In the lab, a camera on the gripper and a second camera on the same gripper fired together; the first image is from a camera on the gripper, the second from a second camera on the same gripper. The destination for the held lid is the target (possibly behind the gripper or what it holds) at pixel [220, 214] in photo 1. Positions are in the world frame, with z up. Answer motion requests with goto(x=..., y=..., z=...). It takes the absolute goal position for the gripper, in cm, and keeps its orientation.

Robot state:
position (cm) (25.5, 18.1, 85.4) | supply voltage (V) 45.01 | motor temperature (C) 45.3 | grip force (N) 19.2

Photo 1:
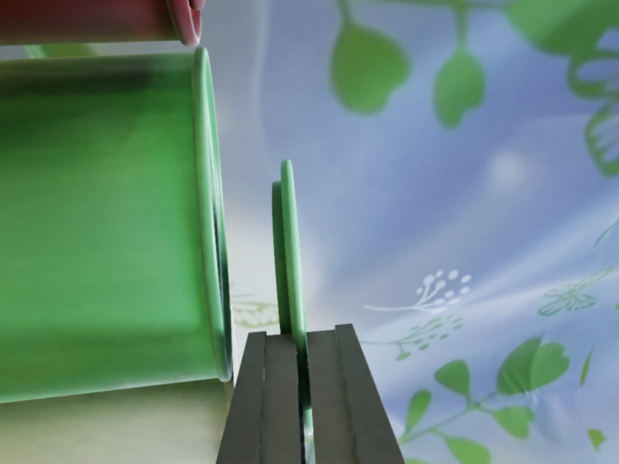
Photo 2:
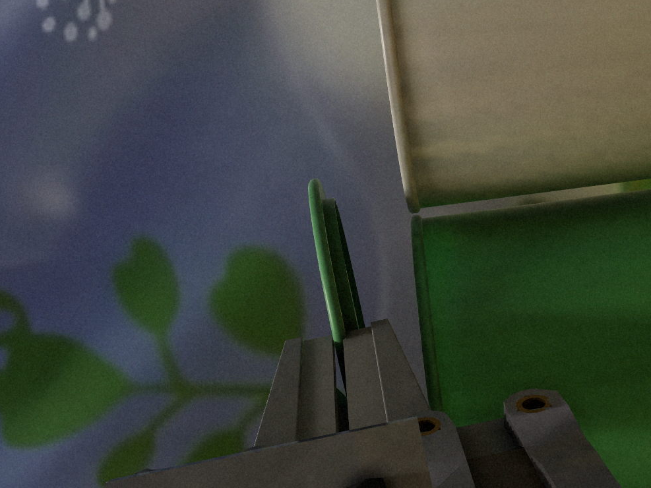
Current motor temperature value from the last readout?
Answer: 45.3 C
